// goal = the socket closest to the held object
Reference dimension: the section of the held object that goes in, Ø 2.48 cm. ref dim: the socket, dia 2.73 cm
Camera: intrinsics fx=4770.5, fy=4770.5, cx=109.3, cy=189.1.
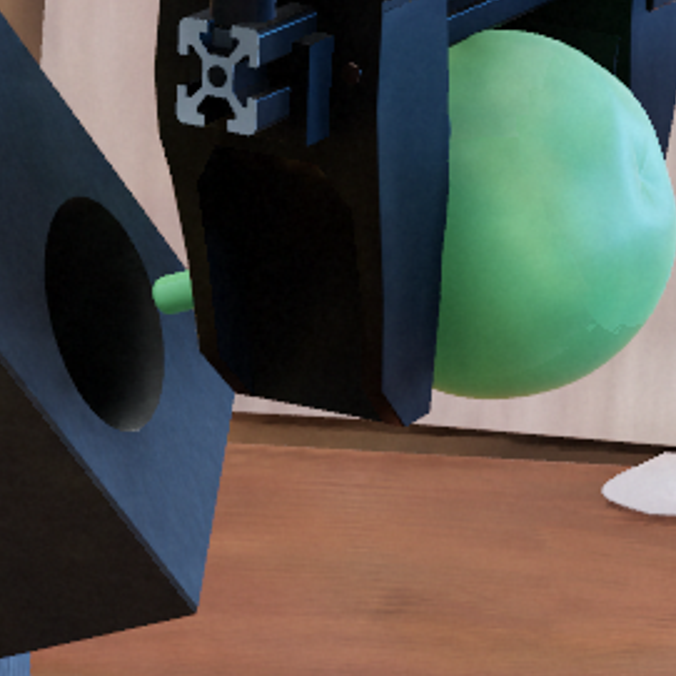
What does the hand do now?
Move the held object 0.61 cm closer to the camera. Then push it straight in.
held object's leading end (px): (158, 297)
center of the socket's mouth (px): (105, 313)
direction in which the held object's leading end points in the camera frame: [-0.87, 0.23, 0.44]
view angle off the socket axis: 63.6°
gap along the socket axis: 0.41 cm
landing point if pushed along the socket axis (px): (127, 305)
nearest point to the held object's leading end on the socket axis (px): (136, 305)
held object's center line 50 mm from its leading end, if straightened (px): (557, 193)
